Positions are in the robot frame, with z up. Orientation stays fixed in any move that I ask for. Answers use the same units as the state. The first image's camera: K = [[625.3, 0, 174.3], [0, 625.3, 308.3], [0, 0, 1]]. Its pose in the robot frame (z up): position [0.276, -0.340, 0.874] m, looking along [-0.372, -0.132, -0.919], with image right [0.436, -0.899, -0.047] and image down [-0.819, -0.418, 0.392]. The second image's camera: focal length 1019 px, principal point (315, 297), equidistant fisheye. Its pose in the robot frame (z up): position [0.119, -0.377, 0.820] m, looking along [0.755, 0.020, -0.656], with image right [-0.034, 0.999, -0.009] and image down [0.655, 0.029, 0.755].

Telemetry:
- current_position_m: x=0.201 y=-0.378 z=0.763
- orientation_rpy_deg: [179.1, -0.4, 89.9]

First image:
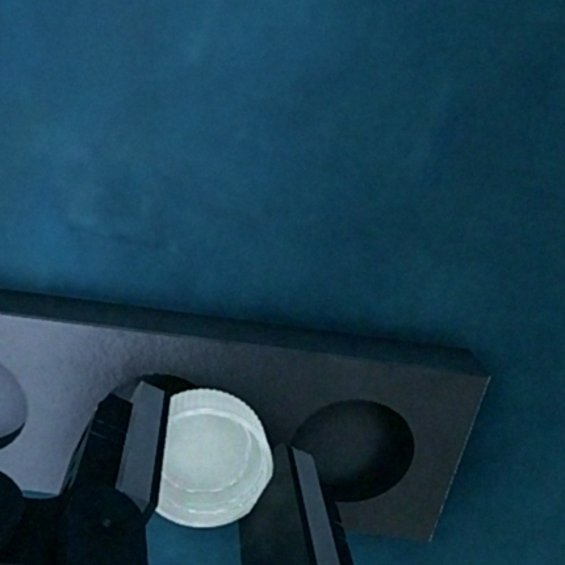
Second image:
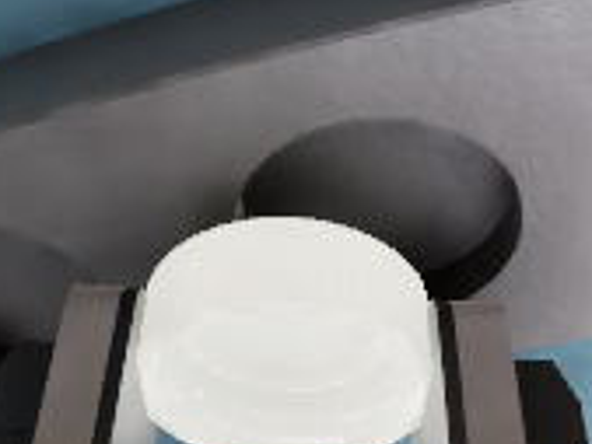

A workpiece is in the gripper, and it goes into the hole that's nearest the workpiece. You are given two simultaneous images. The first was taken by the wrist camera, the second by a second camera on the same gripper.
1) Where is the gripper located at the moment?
x=0.201 y=-0.378 z=0.763

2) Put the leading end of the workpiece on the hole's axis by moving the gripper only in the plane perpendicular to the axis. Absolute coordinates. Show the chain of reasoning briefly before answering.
Now at x=0.201 y=-0.378 z=0.763
Move by x=-0.005 y=0.009 z=0.000
x: 0.201 - 0.005 = 0.196
y: -0.378 + 0.009 = -0.369
z: 0.763 + 0.000 = 0.763
So: x=0.196 y=-0.369 z=0.763

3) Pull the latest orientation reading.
[179.1, -0.4, 89.9]
